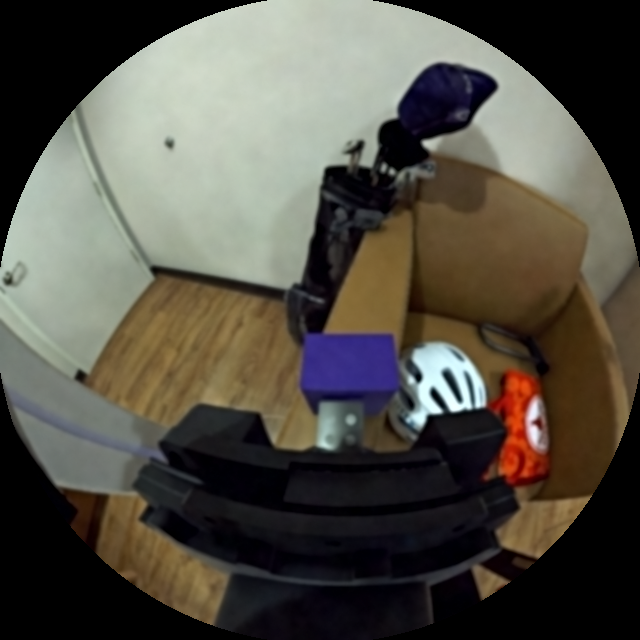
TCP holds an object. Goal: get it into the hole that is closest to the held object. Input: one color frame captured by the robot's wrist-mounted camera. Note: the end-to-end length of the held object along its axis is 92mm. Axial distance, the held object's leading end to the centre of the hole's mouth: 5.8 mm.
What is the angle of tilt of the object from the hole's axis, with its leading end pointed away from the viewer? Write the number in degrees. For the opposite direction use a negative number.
0
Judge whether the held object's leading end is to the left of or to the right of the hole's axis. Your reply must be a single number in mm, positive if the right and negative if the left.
-0.8
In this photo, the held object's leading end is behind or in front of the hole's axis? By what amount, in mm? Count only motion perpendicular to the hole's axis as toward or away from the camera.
Can't tell exactly from this view: somewhere between 14.0 mm in front and 2.0 mm in front. I'd look again from closer, or from another side.
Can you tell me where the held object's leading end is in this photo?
[341, 402]
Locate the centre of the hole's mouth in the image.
[342, 396]
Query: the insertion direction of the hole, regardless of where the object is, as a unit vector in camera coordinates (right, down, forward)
[0.06, -0.81, 0.59]
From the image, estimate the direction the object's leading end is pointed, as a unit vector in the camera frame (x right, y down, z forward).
[0.06, -0.80, 0.59]
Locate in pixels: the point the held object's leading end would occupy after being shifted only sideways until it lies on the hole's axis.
[342, 403]
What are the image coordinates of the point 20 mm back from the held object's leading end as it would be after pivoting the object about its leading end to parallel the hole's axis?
[340, 428]
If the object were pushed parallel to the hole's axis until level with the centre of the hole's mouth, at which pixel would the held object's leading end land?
[341, 395]
